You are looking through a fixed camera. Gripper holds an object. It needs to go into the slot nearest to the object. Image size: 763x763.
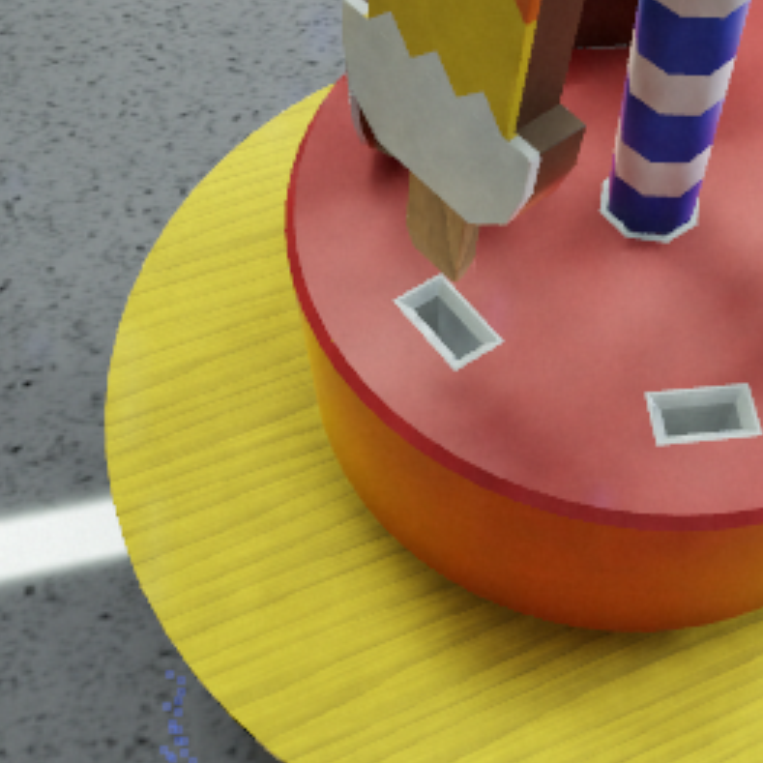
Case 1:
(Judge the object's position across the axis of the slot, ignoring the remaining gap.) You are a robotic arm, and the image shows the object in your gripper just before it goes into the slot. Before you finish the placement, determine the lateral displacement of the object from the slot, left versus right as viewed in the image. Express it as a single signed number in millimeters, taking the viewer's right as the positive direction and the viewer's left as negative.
-1.3 mm
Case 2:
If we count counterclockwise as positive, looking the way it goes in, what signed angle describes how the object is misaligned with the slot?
7°
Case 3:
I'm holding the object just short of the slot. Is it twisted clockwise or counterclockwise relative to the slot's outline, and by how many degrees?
Counterclockwise, 7 degrees.
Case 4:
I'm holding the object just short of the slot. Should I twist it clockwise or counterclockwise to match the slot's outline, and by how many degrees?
Clockwise, 7 degrees.
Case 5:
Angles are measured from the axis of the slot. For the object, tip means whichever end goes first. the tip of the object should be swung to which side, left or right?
right
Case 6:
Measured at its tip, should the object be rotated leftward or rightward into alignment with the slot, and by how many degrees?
Rightward, 6°
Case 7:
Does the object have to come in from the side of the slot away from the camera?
No
